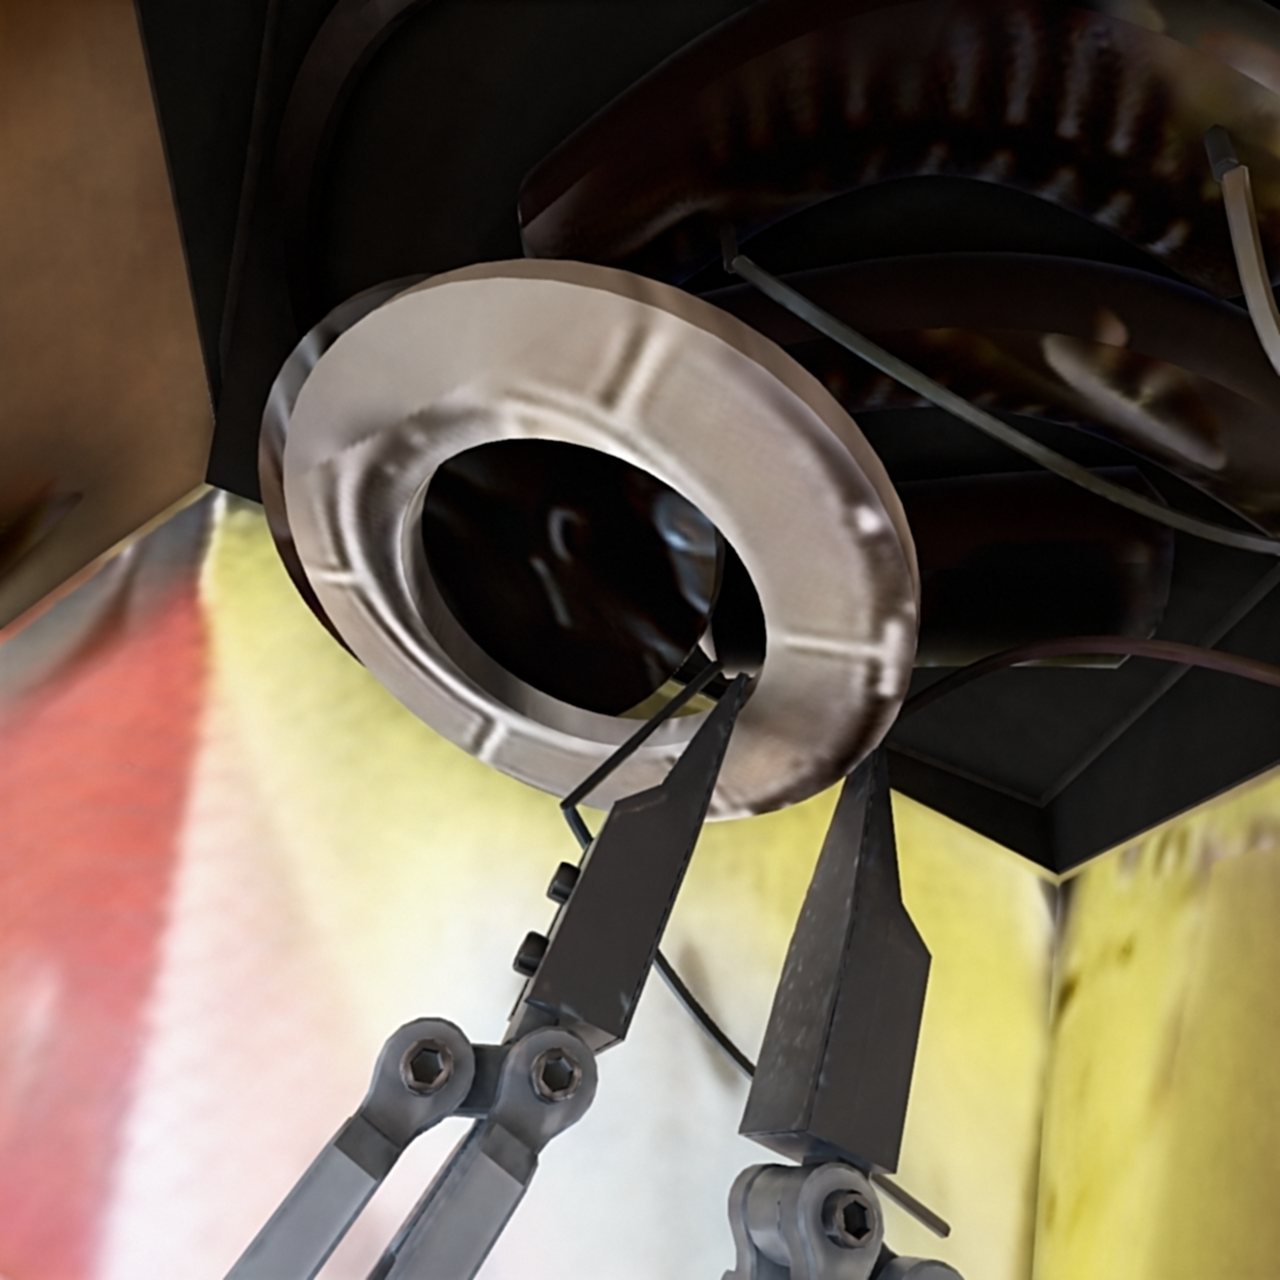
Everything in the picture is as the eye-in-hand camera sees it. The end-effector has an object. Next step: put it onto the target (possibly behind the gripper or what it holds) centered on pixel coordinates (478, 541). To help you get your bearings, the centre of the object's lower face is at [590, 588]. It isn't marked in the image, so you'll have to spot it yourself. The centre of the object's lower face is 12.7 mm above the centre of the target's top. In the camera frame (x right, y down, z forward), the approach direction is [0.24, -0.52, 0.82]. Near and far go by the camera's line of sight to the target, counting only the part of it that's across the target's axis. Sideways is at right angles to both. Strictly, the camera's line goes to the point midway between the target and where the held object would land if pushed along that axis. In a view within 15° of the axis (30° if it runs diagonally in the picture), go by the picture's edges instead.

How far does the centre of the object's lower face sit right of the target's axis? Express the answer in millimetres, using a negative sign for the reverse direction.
20
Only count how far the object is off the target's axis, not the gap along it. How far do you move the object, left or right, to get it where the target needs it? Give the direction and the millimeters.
20 mm left
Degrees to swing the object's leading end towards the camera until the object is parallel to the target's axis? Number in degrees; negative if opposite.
-11
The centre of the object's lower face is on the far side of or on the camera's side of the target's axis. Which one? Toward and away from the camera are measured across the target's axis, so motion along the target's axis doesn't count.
Camera's side
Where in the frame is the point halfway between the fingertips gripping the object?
[805, 708]
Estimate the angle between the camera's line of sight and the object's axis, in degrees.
45°
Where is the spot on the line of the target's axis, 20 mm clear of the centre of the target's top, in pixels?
[429, 593]
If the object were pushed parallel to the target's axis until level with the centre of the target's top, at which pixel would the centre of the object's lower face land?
[611, 554]
